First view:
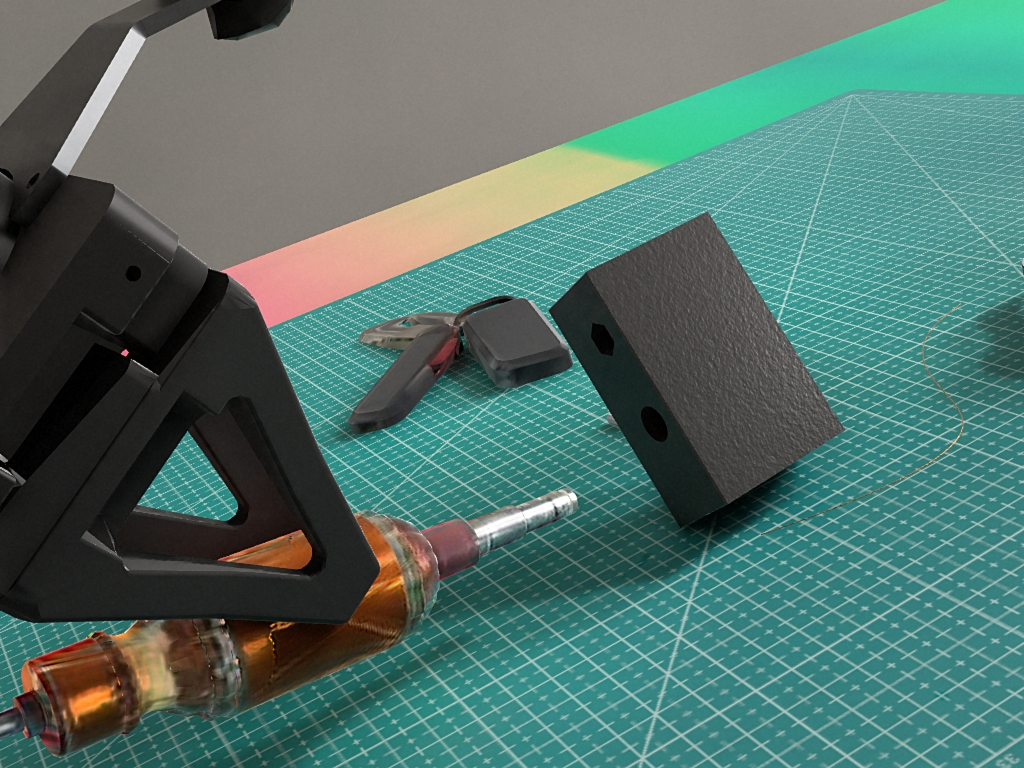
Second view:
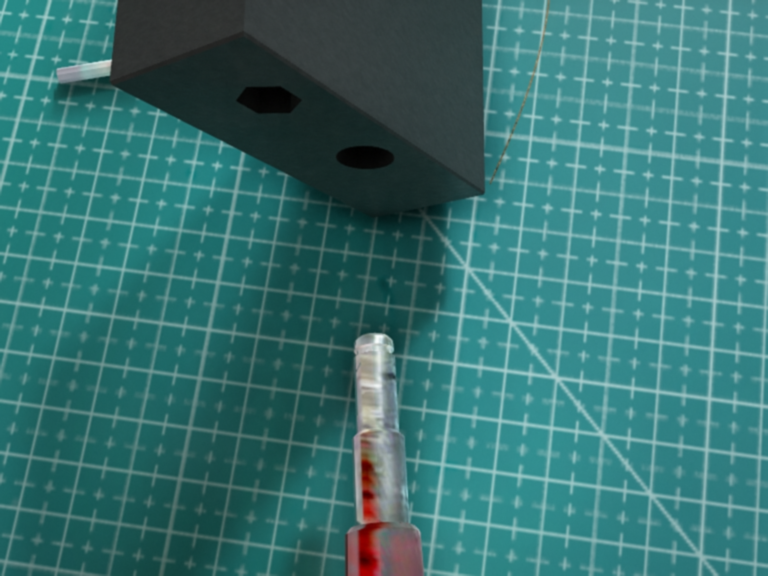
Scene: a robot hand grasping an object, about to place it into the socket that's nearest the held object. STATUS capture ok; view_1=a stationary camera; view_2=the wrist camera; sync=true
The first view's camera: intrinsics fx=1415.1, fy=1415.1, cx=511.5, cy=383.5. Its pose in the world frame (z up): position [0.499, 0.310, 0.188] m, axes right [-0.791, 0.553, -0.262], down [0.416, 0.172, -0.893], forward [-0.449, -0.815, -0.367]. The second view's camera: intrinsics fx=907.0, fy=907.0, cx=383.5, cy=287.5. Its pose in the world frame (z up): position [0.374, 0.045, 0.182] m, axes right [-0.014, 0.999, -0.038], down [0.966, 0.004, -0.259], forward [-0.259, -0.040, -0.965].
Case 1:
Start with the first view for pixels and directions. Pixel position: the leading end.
(571, 500)
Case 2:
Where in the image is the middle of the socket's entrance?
(654, 424)
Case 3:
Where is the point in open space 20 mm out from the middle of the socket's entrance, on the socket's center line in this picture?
(594, 458)
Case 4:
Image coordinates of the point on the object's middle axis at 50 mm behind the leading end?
(403, 566)
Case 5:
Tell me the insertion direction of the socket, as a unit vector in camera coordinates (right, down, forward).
[0.79, -0.42, 0.45]
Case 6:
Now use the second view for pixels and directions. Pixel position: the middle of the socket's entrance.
(365, 157)
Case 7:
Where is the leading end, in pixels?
(373, 338)
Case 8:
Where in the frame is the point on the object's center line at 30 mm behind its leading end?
(381, 515)
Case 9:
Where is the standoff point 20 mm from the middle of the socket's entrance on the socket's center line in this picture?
(362, 268)
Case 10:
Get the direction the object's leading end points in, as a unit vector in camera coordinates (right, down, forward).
[-0.05, -0.90, 0.43]
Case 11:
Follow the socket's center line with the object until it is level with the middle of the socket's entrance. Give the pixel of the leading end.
(376, 170)
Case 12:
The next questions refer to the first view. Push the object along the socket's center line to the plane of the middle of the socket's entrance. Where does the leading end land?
(663, 445)
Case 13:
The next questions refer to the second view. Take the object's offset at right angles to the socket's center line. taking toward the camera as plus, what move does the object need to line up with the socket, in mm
+6 mm
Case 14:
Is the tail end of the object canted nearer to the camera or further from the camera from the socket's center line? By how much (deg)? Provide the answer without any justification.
Nearer, 11°
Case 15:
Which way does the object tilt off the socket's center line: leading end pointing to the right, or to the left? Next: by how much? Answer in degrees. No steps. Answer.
Left, 3°
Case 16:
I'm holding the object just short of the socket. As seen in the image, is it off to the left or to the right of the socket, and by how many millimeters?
To the right, 2 mm
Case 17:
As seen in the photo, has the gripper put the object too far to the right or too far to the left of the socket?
It has put it too far to the right.
